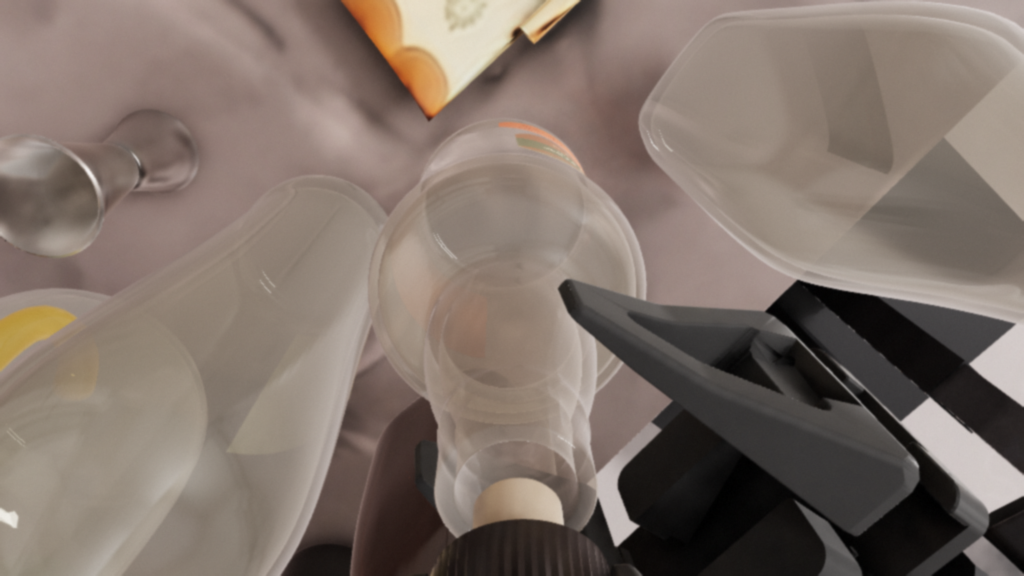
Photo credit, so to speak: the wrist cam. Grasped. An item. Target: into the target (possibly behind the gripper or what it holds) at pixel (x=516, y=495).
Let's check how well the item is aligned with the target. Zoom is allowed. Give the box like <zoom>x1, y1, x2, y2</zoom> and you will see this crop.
<zoom>400, 336, 640, 576</zoom>
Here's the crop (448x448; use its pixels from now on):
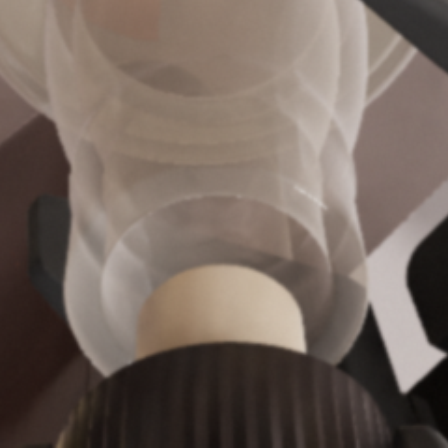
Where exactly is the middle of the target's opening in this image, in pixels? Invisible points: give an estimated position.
(217, 298)
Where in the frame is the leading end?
(219, 319)
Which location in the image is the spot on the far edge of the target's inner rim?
(221, 391)
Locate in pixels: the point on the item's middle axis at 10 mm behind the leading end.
(222, 408)
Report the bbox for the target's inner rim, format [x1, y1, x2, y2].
[100, 199, 333, 391]
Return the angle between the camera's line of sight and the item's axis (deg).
46.9
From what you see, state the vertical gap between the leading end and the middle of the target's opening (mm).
5
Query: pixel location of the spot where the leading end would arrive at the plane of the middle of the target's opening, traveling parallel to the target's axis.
(217, 284)
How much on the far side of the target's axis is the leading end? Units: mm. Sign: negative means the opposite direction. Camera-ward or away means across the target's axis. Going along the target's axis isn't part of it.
-2
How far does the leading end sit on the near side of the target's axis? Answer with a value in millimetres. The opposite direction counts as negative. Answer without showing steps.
+2
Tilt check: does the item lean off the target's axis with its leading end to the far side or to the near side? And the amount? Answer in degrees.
7.5° to the near side
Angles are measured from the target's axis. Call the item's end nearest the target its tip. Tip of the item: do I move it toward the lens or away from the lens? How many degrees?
Away from the lens, 7.5°
